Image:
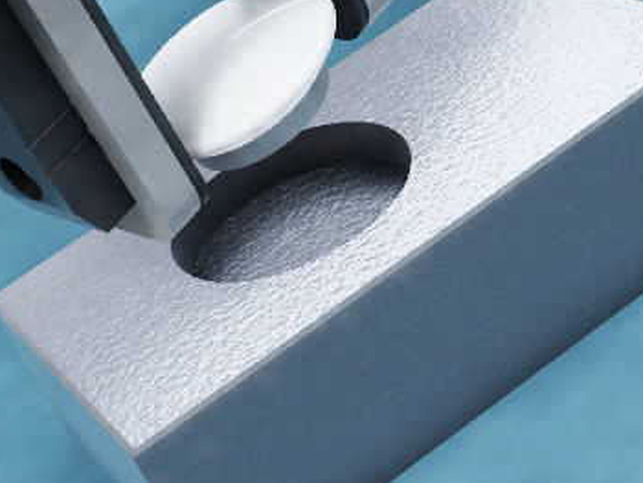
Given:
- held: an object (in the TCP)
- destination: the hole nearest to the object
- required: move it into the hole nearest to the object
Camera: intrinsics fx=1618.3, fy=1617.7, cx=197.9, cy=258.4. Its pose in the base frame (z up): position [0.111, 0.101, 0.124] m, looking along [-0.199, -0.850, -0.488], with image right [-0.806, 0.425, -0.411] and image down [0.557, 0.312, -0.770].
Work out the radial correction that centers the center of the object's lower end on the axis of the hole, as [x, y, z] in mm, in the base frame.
[-0.3, -5.7, 0.0]
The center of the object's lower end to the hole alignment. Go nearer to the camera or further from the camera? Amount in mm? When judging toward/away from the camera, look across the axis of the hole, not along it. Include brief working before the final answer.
Bottom at [259, 110], hole at [288, 198]
Gap along the axis ≈ 15.4 mm
Pushed straight in, it lands at [308, 212]
Its miss has a component of 21.2 px nearer to the camera
Scale that way ≈ 3.88 px/mm
Offset = 21.2 / 3.88 = 5.5 mm
So: 5.5 mm further
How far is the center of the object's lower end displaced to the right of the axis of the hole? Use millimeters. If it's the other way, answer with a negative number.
1.5
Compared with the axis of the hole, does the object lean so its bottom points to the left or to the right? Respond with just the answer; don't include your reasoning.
right
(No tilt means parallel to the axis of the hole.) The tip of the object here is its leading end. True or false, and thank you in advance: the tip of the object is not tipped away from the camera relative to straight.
False
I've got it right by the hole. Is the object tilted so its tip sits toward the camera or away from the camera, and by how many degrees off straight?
Tip away from the camera, 5°
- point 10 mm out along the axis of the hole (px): [257, 134]
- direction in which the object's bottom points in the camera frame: [0.54, 0.64, 0.55]
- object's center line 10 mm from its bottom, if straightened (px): [225, 40]
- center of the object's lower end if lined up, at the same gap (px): [240, 98]
